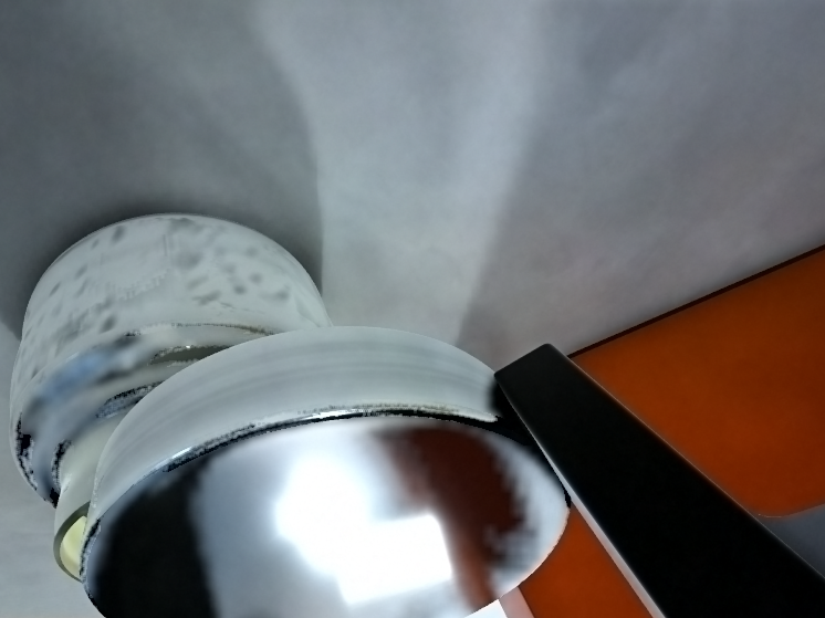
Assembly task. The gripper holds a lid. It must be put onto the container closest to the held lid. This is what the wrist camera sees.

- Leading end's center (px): (313, 501)
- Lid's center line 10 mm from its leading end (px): (324, 561)
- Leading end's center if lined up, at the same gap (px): (216, 581)
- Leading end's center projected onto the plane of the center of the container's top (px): (301, 460)

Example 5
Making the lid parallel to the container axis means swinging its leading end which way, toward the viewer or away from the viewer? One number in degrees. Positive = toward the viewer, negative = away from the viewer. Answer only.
9

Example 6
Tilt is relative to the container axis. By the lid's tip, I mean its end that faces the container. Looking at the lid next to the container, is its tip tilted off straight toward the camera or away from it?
Its tip is tilted off away from the camera.

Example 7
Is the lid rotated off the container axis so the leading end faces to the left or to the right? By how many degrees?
Right, 6 degrees

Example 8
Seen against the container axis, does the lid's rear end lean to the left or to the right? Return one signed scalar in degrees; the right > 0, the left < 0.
-6

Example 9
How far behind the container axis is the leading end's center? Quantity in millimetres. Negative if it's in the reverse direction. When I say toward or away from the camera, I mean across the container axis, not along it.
-25

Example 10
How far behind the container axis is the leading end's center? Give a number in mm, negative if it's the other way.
-25
